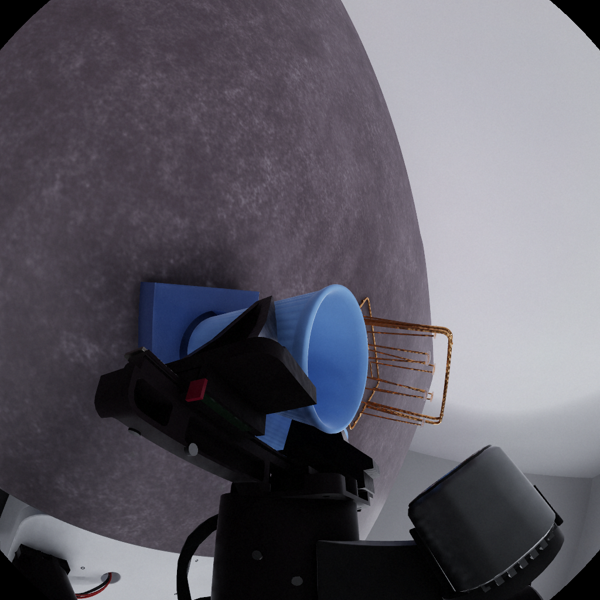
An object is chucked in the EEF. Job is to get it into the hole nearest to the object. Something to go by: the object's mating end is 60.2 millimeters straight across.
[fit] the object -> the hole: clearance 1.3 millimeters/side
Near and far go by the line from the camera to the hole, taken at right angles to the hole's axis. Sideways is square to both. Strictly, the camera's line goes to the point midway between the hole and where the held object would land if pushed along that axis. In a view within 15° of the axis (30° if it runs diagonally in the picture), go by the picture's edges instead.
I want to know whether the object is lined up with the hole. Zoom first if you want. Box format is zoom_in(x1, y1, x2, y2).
zoom_in(160, 210, 450, 500)
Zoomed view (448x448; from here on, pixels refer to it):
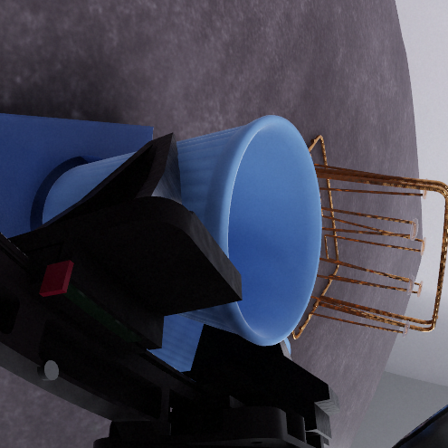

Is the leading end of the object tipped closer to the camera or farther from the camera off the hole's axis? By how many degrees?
Closer, 1°

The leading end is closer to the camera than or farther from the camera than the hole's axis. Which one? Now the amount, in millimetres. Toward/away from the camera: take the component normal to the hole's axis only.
Closer, 2.5 mm

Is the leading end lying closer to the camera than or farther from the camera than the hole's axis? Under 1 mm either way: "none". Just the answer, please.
Closer

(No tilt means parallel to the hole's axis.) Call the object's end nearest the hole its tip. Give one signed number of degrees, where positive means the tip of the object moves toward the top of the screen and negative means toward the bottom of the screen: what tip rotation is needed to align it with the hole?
10

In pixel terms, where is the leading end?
(86, 220)

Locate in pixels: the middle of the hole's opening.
(84, 217)

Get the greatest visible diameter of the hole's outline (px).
122 px

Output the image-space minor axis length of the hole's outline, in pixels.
98 px

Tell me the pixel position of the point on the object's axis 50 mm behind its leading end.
(163, 226)

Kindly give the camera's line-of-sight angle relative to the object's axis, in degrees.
39°

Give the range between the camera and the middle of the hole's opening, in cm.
21.5 cm

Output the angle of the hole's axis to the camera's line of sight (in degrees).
36°

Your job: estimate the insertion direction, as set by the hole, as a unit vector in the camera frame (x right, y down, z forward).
[-0.78, -0.07, 0.62]

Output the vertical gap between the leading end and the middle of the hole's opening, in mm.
6.1 mm

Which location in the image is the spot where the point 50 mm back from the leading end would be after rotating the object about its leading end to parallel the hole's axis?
(156, 246)

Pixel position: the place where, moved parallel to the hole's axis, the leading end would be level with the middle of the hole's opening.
(80, 217)
